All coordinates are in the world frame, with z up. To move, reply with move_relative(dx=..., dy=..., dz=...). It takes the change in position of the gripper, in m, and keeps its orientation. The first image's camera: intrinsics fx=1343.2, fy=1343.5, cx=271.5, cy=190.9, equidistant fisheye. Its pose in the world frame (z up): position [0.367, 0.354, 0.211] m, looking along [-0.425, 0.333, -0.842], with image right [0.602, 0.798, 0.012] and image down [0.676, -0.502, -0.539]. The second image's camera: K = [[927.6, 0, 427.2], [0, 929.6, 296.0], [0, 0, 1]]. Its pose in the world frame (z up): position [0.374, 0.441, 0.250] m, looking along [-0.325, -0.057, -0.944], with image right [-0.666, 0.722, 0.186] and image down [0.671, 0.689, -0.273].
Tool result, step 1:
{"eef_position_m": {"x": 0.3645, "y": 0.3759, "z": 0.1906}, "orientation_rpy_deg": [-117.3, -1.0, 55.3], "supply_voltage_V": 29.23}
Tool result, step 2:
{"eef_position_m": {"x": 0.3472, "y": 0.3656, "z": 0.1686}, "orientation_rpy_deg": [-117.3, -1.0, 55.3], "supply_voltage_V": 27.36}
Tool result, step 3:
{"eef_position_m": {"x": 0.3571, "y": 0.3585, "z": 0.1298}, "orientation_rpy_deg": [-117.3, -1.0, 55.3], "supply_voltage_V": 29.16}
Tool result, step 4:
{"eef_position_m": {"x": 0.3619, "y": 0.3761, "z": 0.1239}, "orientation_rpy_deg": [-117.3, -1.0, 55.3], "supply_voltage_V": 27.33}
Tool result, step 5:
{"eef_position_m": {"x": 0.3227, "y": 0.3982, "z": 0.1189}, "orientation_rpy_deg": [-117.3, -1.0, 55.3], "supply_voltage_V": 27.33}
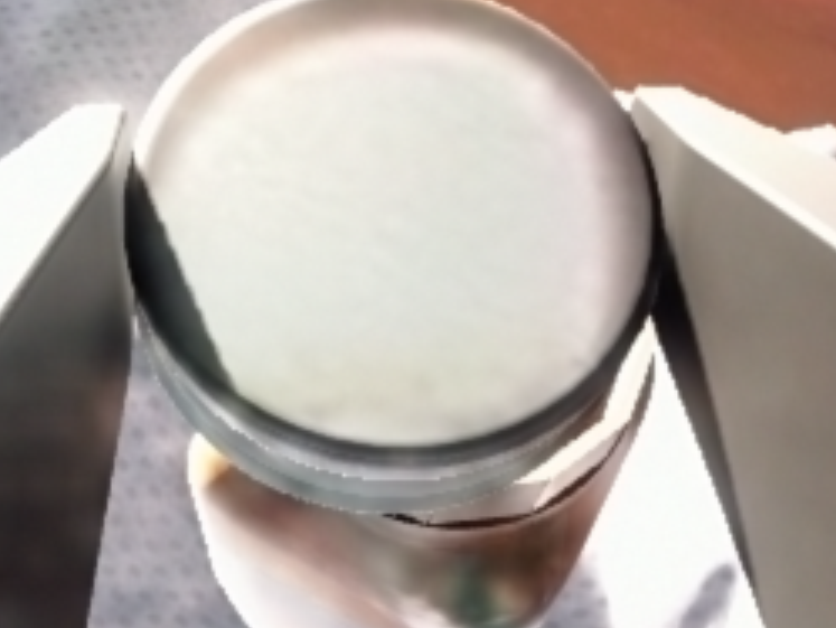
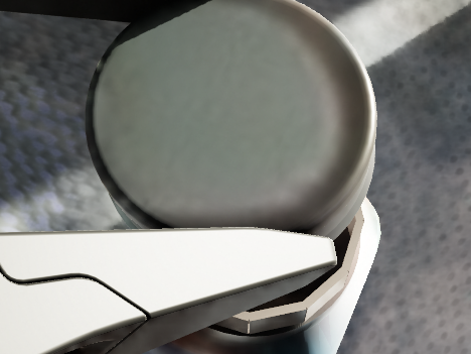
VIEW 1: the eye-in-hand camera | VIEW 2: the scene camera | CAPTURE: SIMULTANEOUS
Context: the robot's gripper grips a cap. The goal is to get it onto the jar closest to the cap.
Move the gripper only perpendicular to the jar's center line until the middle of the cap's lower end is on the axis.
move_relative(dx=0.0038, dy=0.0071, dz=0.0000)
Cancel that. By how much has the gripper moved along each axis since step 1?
{"x": -0.0418, "y": 0.0223, "z": -0.0717}
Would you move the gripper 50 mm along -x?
move_relative(dx=-0.0500, dy=0.0000, dz=0.0000)
